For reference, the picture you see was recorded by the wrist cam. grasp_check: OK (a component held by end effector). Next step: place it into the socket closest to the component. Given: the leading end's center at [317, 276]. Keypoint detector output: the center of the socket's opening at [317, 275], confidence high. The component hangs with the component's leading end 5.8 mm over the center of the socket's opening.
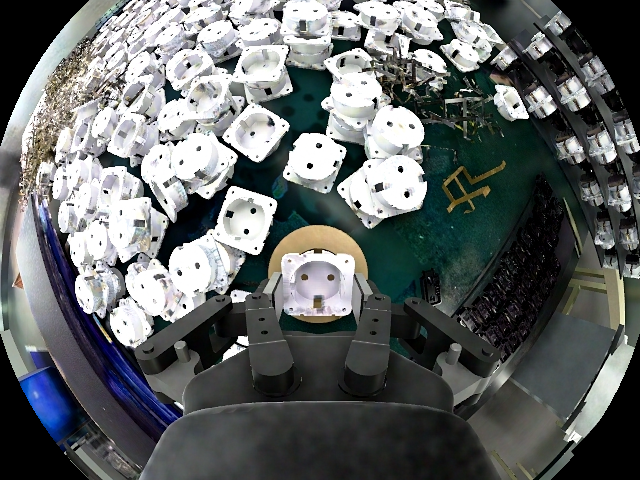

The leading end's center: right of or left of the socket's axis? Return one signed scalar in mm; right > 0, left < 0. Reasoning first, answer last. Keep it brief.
Leading end at [317, 276], socket at [317, 275]
Gap along the axis ≈ 5.8 mm
Pushed straight in, it lands at [317, 275]
Its miss has a component of 0.0 px left
Scale that way ≈ 1.31 px/mm
Offset = 0.0 / 1.31 = 0.0 mm
So: 0.0

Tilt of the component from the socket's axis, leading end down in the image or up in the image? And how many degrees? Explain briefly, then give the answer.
Leading end at [317, 276]
10 mm back along its center line: [317, 282]
If it were straight, that would be at [317, 279]
The difference has a component of 2.9 px down in the image
At about 1.41 px/mm, that's 2.9 / 1.41 = 2.1 mm
Its tail end leans asin(2.1 / 10) = 12° that way, so its leading end points up in the image
So: 12° up

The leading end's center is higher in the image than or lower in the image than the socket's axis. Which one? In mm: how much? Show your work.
Leading end at [317, 276], socket at [317, 275]
Gap along the axis ≈ 5.8 mm
Pushed straight in, it lands at [317, 275]
Its miss has a component of 0.3 px up in the image
Scale that way ≈ 1.29 px/mm
Offset = 0.3 / 1.29 = 0.2 mm
So: 0.2 mm higher
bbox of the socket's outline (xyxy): [290, 248, 345, 302]
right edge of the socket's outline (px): [345, 275]
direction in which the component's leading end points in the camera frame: [-0.01, -0.21, 0.98]
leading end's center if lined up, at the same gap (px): [317, 277]
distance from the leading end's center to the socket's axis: 0.3 mm
